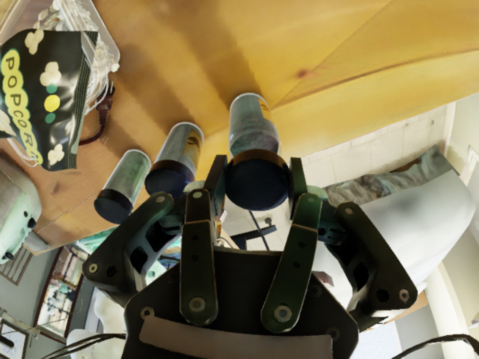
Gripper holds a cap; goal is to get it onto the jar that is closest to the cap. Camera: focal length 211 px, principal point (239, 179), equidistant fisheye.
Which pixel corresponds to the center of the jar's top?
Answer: (254, 149)
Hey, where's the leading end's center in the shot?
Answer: (257, 176)
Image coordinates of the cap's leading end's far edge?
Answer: (260, 199)
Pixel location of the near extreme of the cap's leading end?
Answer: (254, 148)
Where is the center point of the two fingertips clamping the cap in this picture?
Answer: (258, 167)
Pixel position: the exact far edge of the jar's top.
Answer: (257, 167)
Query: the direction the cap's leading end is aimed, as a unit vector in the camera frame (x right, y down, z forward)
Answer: [0.10, -0.63, 0.77]
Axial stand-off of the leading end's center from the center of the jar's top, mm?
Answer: 26 mm
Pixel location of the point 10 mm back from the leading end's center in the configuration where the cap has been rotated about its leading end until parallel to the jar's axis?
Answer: (259, 185)
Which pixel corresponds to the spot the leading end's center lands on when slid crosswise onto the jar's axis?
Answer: (257, 170)
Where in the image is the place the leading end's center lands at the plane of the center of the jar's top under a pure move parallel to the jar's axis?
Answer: (254, 154)
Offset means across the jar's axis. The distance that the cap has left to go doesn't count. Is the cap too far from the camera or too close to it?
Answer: Too far from the camera, by 5 mm.
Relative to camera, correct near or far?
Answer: Near
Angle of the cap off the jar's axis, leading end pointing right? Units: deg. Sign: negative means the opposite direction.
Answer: 7
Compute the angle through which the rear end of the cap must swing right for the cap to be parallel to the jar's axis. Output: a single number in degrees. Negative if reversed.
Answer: 7
